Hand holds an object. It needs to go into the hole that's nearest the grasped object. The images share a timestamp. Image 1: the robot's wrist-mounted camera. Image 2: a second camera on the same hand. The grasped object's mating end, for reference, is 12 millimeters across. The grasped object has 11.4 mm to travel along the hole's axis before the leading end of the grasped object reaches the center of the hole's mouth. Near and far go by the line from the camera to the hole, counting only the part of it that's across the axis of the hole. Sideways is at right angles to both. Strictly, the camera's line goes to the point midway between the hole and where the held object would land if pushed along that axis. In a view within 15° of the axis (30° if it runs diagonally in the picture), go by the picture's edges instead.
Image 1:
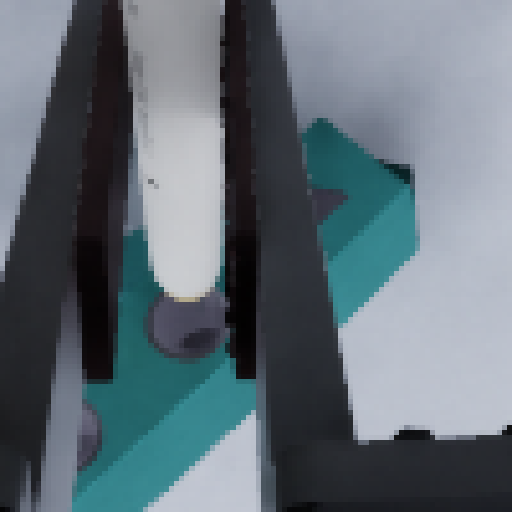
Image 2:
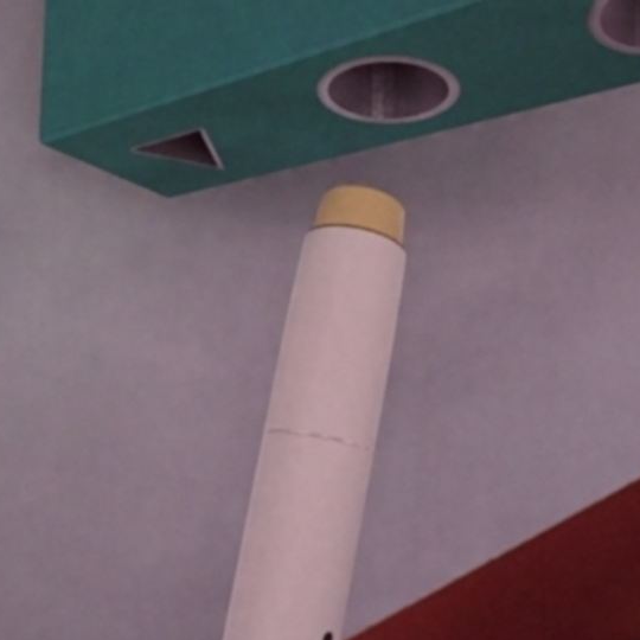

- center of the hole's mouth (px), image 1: [188, 320]
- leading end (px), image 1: [187, 277]
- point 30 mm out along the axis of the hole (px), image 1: [154, 251]
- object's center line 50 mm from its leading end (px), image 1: [180, 149]
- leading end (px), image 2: [363, 202]
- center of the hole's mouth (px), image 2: [388, 92]
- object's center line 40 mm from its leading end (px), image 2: [298, 553]
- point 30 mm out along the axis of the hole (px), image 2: [382, 361]
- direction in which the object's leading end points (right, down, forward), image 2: [0.18, -0.97, 0.13]
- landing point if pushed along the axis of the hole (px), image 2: [365, 104]
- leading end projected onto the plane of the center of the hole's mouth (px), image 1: [198, 302]
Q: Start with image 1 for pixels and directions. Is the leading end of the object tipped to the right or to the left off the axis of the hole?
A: left
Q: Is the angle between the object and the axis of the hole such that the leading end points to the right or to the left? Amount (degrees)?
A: left, 8 degrees
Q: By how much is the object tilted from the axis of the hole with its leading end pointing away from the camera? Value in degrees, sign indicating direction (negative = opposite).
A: 6
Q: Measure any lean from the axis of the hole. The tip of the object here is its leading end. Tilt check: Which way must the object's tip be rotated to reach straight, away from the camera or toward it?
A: The tip must be rotated 6° toward the camera.
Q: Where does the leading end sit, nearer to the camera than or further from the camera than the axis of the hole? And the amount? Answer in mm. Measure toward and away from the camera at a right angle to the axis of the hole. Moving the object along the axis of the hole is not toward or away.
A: further, 2.4 mm
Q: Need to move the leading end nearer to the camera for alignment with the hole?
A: yes
